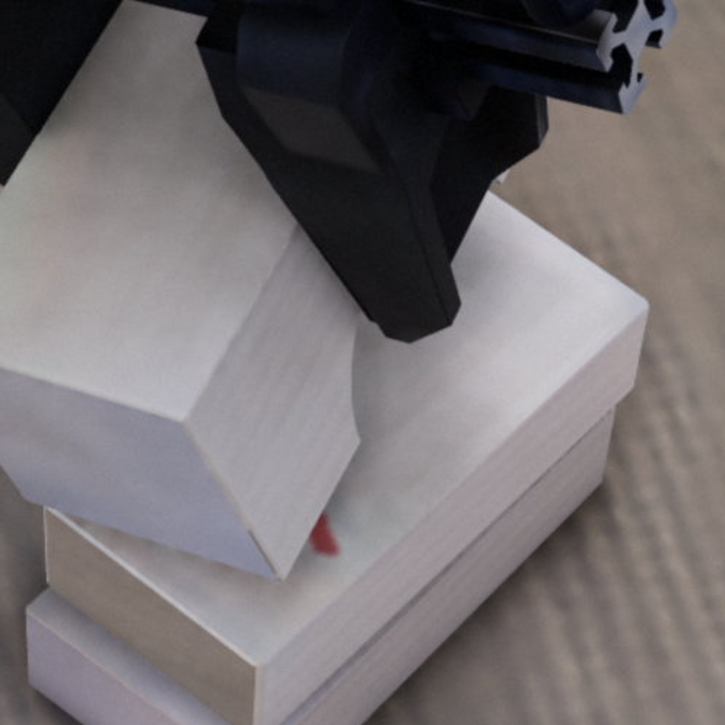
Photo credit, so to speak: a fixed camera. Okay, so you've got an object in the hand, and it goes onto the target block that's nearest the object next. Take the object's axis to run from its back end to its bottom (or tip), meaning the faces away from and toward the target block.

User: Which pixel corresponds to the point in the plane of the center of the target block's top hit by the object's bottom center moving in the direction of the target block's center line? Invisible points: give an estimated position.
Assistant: (297,355)

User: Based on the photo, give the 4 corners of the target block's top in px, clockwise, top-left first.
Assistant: (34,497), (443,153), (657,301), (261,670)

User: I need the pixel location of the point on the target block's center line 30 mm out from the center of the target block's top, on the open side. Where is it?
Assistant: (375,203)

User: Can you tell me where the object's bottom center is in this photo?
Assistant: (302,281)

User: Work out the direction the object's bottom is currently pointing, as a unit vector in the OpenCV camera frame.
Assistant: [0.19, 0.54, 0.82]

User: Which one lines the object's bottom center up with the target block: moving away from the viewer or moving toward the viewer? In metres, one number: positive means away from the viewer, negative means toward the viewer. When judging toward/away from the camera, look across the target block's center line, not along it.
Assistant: -0.004

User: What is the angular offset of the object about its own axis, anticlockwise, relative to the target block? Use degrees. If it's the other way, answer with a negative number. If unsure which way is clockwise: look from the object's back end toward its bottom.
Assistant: 13

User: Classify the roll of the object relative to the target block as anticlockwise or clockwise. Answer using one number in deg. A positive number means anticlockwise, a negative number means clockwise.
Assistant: 13

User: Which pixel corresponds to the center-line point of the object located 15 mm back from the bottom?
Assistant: (254,193)

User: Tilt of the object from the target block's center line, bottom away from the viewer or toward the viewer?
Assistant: away

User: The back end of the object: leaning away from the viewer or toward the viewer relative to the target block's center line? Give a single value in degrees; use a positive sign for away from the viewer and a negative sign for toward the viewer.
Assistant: -5

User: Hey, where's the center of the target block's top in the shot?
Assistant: (358,395)

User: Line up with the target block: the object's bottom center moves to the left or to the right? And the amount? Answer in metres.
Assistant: right, 0.006 m
